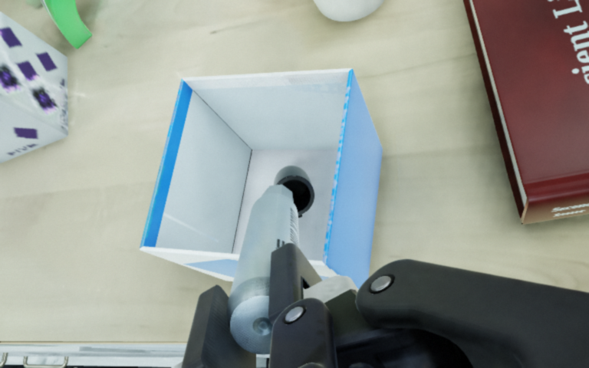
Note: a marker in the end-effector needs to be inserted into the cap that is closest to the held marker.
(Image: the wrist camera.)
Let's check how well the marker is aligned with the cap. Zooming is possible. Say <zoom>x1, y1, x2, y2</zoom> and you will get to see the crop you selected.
<zoom>220, 140, 340, 260</zoom>
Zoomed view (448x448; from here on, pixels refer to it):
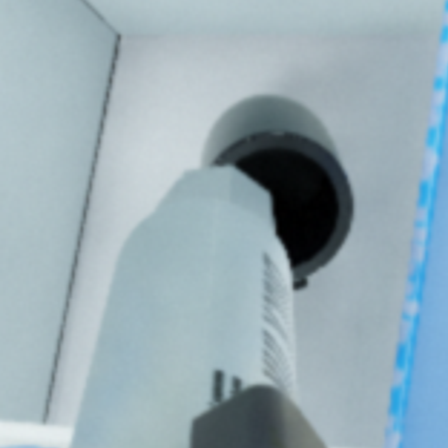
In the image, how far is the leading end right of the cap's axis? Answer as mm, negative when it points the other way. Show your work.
Leading end at [216, 223], cap at [276, 209]
Gap along the axis ≈ 17.0 mm
Pushed straight in, it lands at [215, 193]
Its miss has a component of 60.3 px left
Scale that way ≈ 7.1 px/mm
Offset = 60.3 / 7.1 = 8.5 mm
Answer: -8.5
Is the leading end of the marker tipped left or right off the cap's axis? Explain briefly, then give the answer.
Leading end at [216, 223]
50 mm back along its center line: [201, 359]
If it were straight, that would be at [217, 341]
The difference has a component of 15.4 px left
At about 9.48 px/mm, that's 15.4 / 9.48 = 1.6 mm
Its tail end leans asin(1.6 / 50) = 2° that way, so its leading end points right
Answer: Right
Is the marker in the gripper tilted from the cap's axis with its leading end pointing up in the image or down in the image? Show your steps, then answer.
Leading end at [216, 223]
50 mm back along its center line: [201, 359]
If it were straight, that would be at [217, 341]
The difference has a component of 17.6 px down in the image
At about 9.04 px/mm, that's 17.6 / 9.04 = 1.9 mm
Its tail end leans asin(1.9 / 50) = 2° that way, so its leading end points up in the image
Answer: Up
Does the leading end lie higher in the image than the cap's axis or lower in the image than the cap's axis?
Higher
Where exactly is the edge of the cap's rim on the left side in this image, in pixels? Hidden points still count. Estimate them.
[212, 210]
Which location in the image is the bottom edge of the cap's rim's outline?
[276, 270]
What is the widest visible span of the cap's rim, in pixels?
126
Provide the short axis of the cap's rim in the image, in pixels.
121
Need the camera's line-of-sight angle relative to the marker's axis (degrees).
17
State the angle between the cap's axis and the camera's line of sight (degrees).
14
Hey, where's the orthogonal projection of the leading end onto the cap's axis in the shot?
[280, 240]
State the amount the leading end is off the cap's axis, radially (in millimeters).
8.8
